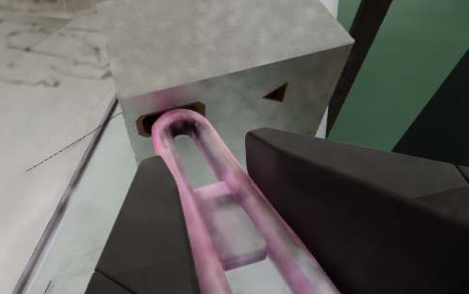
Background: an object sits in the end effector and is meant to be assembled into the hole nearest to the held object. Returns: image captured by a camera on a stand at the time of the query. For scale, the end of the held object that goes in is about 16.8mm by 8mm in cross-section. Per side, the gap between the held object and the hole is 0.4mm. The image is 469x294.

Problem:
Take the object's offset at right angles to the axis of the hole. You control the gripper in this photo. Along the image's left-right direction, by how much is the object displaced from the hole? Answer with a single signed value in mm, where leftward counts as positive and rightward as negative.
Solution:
-0.6 mm

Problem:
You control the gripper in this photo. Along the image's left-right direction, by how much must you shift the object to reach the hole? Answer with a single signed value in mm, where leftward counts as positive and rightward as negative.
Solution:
+0.6 mm

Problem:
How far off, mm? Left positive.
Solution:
-0.6 mm

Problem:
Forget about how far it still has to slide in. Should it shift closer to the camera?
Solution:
No

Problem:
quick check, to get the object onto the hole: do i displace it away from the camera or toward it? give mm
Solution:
away from the camera, 1.7 mm

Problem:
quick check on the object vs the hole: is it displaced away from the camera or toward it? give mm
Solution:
toward the camera, 1.7 mm

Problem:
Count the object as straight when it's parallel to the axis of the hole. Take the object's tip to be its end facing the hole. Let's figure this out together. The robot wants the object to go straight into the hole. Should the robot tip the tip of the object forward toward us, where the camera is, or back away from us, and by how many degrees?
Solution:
Forward toward us, 20 degrees.
